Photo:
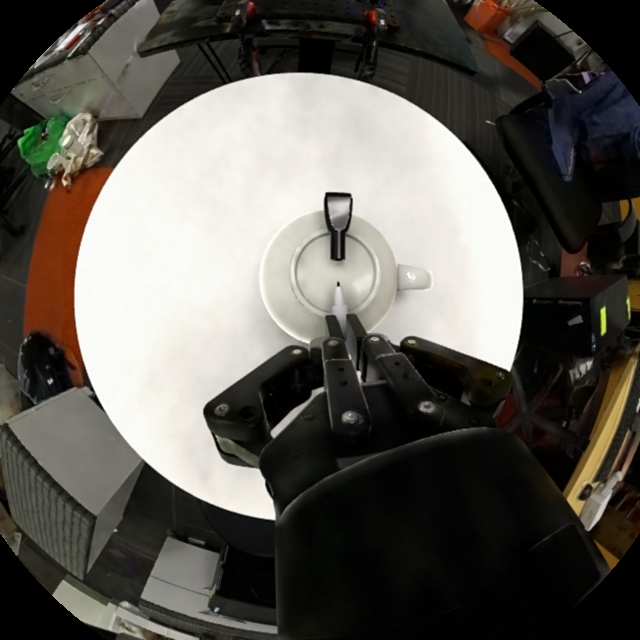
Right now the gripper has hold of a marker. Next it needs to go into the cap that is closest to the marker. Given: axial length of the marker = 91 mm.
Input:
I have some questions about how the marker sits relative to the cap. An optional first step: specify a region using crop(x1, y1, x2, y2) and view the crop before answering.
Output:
crop(270, 230, 370, 330)
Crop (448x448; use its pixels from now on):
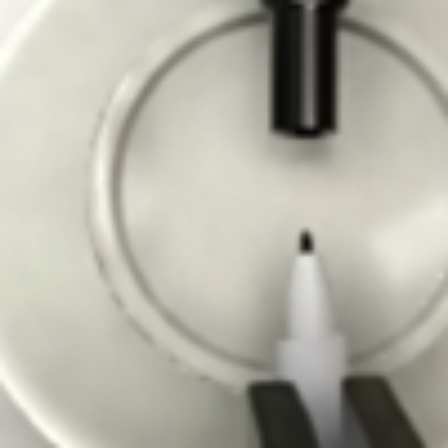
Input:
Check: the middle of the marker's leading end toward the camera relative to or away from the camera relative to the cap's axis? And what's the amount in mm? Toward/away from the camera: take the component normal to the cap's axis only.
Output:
Hard to tell from this view: probably between 14.0 mm toward and 6.0 mm away. I'd look again from closer, or from another side.
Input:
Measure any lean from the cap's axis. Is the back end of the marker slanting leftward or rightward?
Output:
It slants rightward.
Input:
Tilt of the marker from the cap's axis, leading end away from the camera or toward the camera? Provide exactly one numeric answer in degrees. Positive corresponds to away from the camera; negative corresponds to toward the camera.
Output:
-4
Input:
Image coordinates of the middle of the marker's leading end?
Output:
[305, 226]
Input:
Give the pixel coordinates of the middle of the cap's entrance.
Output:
[304, 134]
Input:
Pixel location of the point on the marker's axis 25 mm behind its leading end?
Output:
[313, 398]
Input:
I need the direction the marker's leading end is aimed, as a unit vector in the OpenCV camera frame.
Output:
[-0.06, -0.99, -0.14]
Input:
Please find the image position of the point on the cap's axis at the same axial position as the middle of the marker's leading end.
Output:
[303, 227]
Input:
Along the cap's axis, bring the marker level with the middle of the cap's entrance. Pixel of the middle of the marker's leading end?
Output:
[305, 131]
